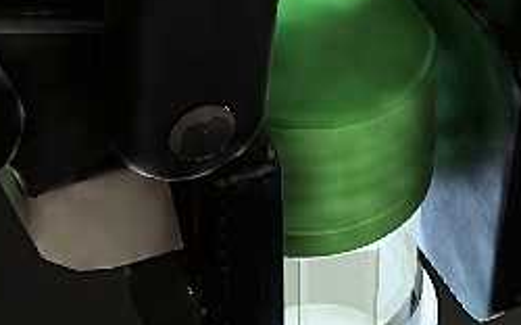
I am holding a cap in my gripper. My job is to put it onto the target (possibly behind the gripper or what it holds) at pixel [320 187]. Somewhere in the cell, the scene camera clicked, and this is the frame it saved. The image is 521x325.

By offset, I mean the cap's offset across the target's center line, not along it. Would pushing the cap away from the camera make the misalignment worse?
No
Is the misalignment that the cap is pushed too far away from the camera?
No
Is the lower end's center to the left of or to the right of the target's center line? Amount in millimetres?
left, 1.7 mm
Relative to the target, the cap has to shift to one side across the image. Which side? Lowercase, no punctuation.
right
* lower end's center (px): (303, 162)
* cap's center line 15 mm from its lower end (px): (305, 50)
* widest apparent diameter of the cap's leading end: 264 px
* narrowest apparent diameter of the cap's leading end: 183 px
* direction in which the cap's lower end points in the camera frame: [-0.17, 0.71, 0.68]
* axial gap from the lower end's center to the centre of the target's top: 5.2 mm
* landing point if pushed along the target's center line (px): (303, 198)
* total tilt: 1 degree
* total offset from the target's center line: 2.3 mm
